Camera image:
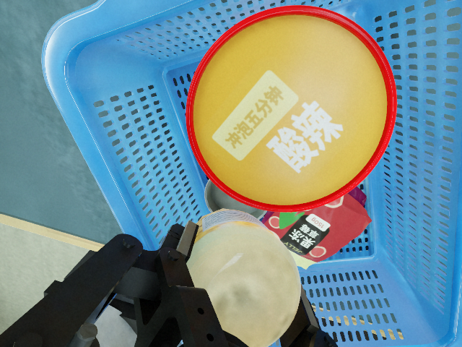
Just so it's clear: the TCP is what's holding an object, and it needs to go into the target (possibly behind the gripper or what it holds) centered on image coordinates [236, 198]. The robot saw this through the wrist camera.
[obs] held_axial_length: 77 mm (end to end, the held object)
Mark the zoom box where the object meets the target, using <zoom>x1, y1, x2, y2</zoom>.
<zoom>70, 77, 340, 347</zoom>
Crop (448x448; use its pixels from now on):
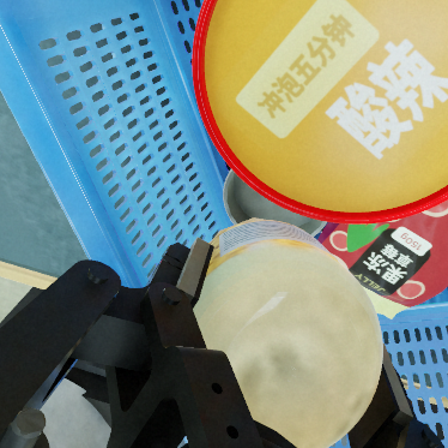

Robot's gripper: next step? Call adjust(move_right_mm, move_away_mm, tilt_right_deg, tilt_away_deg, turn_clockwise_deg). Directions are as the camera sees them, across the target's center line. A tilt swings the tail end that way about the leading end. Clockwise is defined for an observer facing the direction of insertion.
adjust(-0.3, 0.2, -10, 25, 0)
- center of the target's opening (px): [277, 200]
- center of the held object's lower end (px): [259, 285]
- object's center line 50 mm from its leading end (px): [274, 332]
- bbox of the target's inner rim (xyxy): [226, 153, 328, 243]
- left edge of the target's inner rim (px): [227, 189]
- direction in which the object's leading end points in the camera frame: [-0.12, -0.04, 0.99]
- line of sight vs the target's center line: 30 degrees
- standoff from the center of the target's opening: 79 mm
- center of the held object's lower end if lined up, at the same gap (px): [258, 285]
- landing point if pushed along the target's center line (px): [277, 200]
